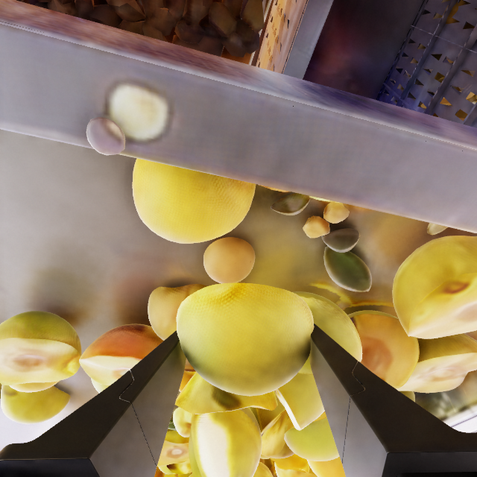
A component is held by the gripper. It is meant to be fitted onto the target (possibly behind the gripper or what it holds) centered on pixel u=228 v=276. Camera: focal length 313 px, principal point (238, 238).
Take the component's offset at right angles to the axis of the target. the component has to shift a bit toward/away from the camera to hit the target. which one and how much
away, 3.0 mm
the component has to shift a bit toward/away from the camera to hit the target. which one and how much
away, 3.0 mm
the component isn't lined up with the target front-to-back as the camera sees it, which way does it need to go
back, away from the camera
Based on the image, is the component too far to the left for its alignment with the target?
No
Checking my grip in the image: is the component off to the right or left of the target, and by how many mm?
Right, 7.8 mm
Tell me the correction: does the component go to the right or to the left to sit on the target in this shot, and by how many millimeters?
To the left, 7.8 millimeters
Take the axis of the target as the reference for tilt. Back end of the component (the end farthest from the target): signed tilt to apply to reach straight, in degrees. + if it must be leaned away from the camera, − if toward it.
5.1°
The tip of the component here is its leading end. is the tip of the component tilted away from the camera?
yes
